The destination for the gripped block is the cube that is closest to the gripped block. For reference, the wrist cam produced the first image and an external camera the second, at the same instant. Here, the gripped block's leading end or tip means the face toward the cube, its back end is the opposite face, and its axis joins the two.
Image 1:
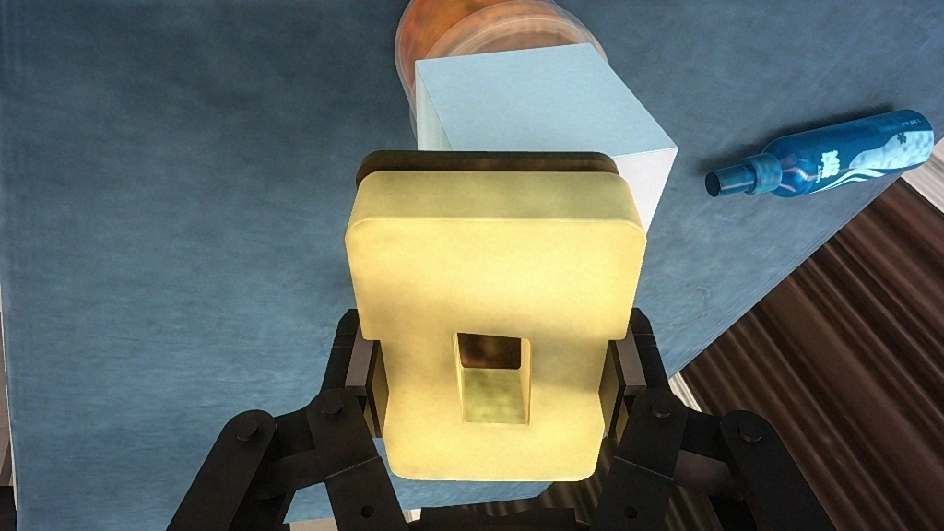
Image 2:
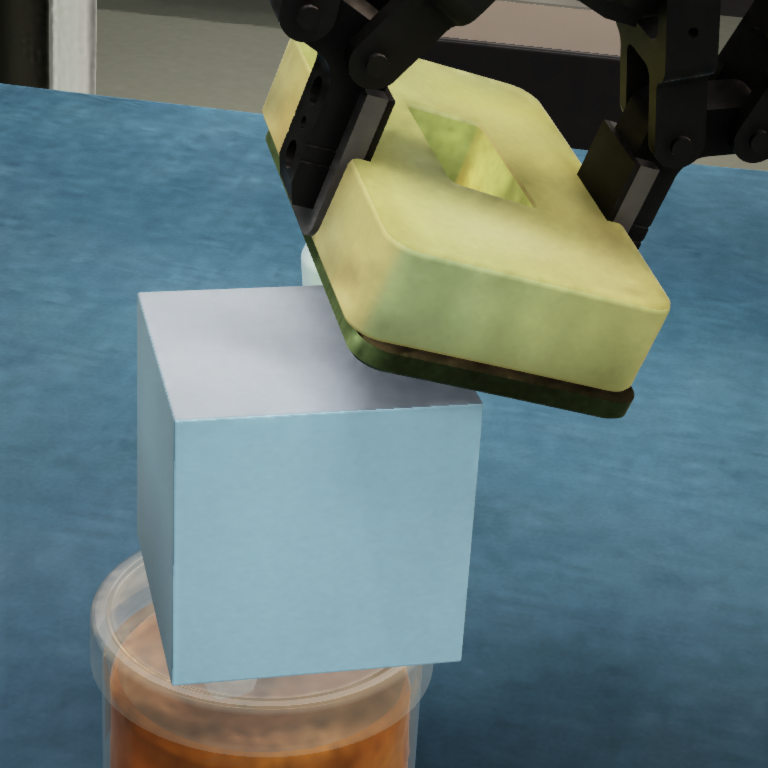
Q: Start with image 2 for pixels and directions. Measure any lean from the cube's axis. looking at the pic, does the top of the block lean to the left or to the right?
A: right
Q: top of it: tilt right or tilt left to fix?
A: left
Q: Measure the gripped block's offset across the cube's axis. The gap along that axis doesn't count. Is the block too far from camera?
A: Yes
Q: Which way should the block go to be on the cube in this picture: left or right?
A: left
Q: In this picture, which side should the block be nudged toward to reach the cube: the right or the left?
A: It should be nudged toward the left.
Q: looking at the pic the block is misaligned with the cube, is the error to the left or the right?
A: to the right
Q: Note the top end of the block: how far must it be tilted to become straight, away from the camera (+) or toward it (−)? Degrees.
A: 3.7°
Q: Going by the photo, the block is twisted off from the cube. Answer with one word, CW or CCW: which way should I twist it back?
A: CW
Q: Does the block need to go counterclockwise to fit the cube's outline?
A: No
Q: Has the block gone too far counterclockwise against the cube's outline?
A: Yes
